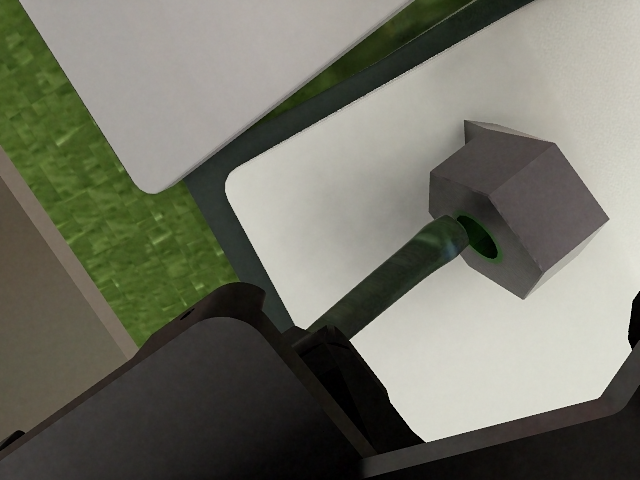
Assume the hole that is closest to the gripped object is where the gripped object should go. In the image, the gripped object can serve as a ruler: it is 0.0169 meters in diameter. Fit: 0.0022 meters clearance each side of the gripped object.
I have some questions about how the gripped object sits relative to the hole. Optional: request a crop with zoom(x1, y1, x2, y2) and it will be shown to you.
zoom(290, 120, 530, 360)
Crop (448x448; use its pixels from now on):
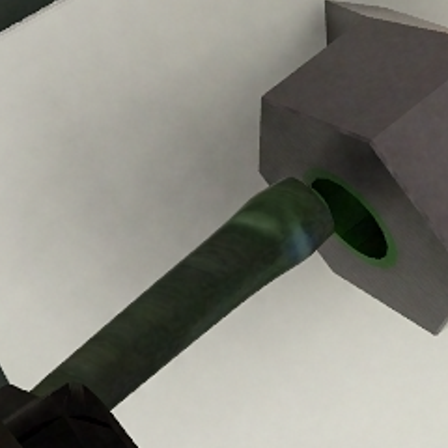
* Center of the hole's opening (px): (347, 218)
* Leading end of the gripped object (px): (314, 199)
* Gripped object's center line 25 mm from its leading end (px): (223, 272)
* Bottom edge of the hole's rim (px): (383, 258)
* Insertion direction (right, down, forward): [0.79, -0.60, 0.09]
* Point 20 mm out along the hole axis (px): (275, 276)
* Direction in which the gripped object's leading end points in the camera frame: [0.79, -0.61, 0.09]
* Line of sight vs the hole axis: 68 degrees
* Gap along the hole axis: 3.7 mm
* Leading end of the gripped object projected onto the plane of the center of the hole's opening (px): (327, 188)
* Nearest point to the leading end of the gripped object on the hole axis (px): (334, 229)

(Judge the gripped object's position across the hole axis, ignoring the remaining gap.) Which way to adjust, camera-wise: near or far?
Far.

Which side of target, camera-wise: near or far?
Near.

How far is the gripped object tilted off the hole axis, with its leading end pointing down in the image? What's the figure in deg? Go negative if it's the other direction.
-1
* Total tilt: 1 degree
